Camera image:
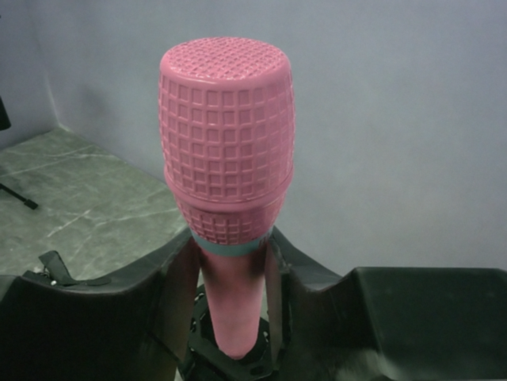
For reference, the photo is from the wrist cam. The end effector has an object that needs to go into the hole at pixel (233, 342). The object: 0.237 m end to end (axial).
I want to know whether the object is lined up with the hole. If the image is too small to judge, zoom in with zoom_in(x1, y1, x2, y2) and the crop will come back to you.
zoom_in(170, 271, 280, 381)
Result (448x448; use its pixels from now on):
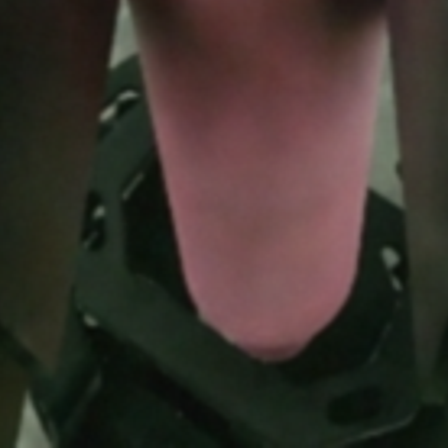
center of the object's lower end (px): [273, 319]
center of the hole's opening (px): [257, 291]
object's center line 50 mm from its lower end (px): [270, 224]
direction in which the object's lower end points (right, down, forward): [-0.03, 0.72, 0.69]
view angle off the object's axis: 17.1°
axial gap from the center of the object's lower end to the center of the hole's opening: 23.5 mm
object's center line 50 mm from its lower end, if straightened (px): [308, 223]
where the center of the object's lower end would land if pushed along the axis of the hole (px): [260, 355]

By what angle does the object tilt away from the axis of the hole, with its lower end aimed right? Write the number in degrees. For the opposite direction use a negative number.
7.2

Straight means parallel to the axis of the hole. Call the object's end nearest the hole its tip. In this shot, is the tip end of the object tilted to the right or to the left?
It's tilted to the right.

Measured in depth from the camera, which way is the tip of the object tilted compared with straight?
Away from the camera

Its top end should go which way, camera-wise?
Away from the camera.

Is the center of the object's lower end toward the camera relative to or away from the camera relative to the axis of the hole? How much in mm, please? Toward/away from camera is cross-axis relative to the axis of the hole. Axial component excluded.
toward, 12.1 mm
